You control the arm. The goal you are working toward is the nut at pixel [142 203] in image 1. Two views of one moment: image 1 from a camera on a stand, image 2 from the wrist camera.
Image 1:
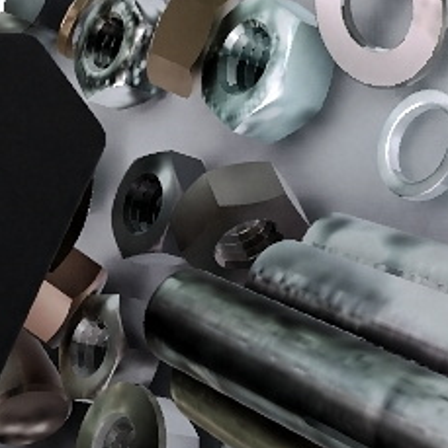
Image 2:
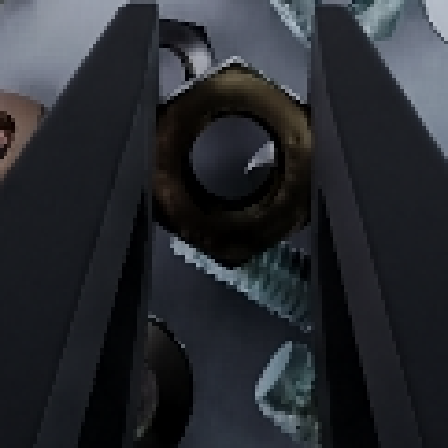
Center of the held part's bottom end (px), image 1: (60, 198)
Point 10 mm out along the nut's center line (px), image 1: (74, 183)
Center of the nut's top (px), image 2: (159, 80)
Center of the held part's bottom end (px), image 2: (232, 152)
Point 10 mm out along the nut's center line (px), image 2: (167, 88)
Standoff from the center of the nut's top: 15.9 mm
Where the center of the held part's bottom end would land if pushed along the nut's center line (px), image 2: (211, 132)
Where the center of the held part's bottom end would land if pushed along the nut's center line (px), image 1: (173, 229)
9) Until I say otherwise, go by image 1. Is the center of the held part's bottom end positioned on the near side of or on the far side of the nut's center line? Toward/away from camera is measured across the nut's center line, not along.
Near side
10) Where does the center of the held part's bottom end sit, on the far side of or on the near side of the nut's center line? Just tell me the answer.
Near side
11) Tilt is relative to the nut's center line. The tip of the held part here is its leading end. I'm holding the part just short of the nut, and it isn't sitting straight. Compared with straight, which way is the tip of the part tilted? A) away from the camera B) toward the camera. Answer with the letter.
B
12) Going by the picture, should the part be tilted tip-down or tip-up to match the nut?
tip-down
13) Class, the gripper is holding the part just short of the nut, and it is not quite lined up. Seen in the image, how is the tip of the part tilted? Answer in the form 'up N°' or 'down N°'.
up 3.9°
